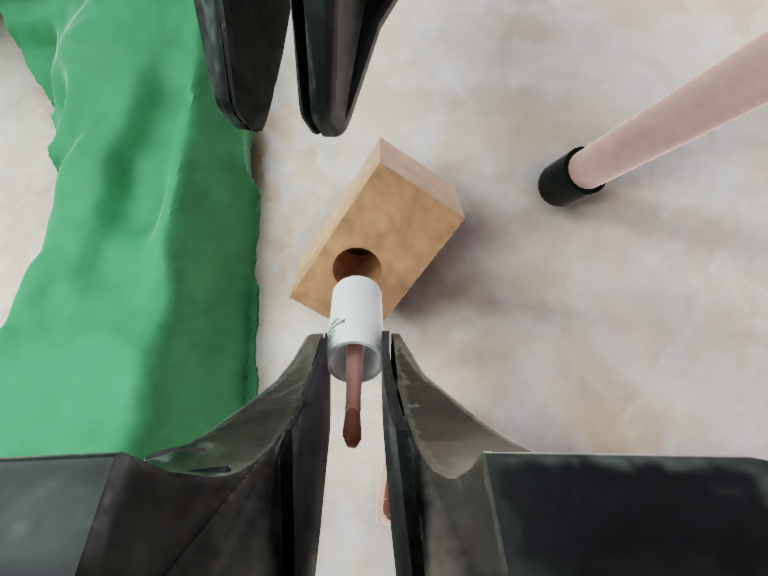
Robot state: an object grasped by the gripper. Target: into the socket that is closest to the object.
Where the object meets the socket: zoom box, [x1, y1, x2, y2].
[220, 160, 520, 460]
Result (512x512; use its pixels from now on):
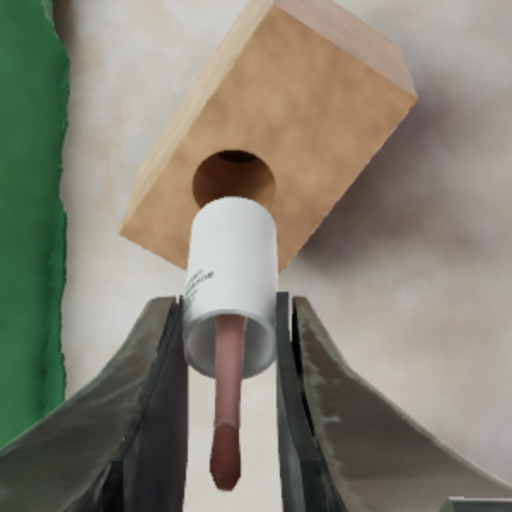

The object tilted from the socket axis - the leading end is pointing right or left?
left

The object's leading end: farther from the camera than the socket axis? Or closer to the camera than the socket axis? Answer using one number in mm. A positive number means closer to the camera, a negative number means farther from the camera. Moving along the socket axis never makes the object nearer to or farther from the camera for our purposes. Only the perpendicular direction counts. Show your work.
Leading end at [234, 229], socket at [234, 187]
Gap along the axis ≈ 23.8 mm
Pushed straight in, it lands at [239, 172]
Its miss has a component of 15.6 px closer to the camera
Scale that way ≈ 4.3 px/mm
Offset = 15.6 / 4.3 = 3.6 mm
=> 3.6

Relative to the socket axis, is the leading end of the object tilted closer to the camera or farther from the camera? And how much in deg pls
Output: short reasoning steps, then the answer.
If it were straight, the object would be seen about 30° from end-on
It's seen about 36° from end-on
Its back end leans 36 - 30 = 6° farther from the camera, so its leading end points closer to the camera
=> closer, 6°

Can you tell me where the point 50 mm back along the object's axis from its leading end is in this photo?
[226, 439]

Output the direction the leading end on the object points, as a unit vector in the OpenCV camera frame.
[-0.02, -0.57, 0.82]
